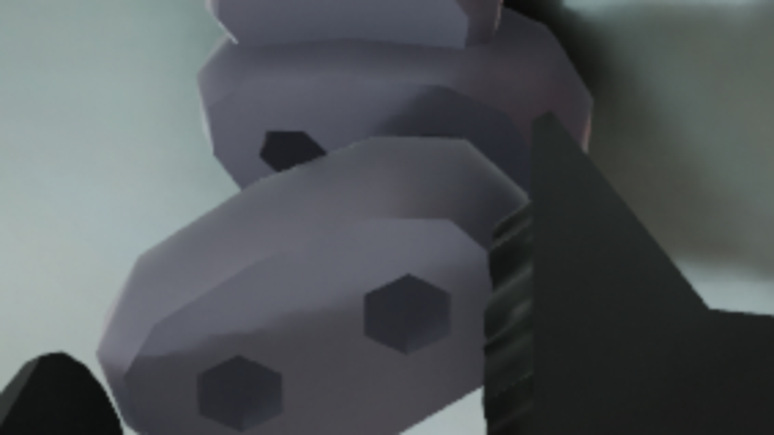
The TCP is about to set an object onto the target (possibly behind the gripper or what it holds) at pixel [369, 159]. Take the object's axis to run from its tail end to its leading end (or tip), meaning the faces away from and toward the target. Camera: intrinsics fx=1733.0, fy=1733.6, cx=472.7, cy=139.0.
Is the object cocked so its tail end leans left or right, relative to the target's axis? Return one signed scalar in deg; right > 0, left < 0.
13
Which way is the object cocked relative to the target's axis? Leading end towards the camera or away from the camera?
away
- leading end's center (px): (325, 268)
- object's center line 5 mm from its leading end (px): (323, 327)
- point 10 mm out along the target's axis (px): (305, 297)
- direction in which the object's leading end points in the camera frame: [-0.06, -0.50, 0.87]
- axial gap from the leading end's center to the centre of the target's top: 8.4 mm
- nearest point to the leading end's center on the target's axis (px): (316, 274)
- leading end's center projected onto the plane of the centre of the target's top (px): (378, 152)
